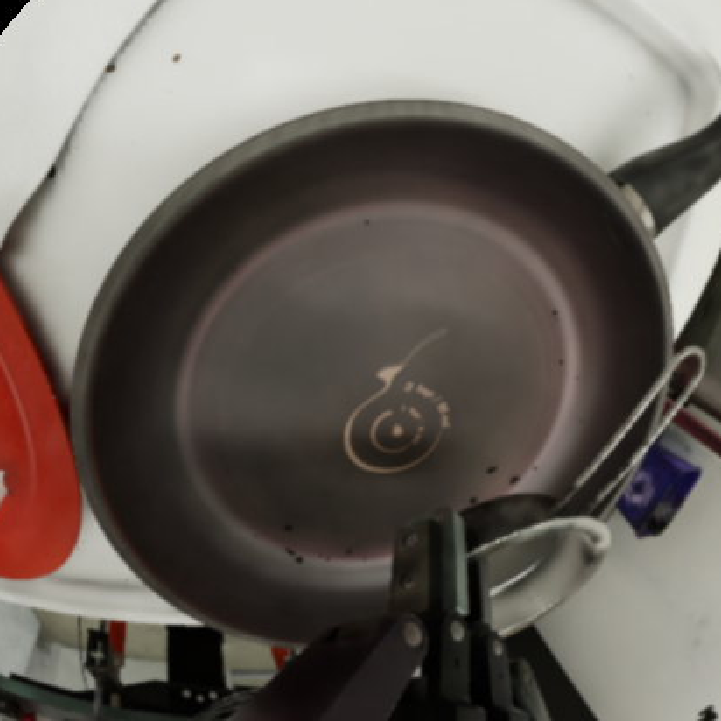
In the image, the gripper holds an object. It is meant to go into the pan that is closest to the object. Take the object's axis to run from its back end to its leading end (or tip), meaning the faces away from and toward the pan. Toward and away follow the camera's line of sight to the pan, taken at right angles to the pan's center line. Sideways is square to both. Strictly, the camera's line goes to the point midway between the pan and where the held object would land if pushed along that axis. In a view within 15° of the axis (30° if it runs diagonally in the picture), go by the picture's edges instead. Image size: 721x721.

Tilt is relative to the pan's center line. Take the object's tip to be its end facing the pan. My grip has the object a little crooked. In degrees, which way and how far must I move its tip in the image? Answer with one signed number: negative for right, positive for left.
4°
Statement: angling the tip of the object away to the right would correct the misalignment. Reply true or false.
false
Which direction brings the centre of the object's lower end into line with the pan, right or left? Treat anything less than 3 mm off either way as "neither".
left
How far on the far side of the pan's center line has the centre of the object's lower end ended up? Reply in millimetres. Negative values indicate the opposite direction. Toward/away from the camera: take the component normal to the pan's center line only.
22.2
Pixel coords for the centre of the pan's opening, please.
(435, 493)
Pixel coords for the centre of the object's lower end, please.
(483, 554)
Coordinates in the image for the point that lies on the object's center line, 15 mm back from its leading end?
(497, 581)
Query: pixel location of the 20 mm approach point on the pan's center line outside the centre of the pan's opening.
(453, 524)
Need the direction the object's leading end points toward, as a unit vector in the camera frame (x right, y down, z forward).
[-0.31, -0.50, 0.81]
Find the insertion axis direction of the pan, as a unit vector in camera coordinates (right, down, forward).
[-0.37, -0.45, 0.81]
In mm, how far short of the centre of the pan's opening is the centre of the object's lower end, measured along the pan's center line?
27.7 mm
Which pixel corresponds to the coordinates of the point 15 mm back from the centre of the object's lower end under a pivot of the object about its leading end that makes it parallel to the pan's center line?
(499, 579)
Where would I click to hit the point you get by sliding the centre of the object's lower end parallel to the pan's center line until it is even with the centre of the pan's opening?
(458, 513)
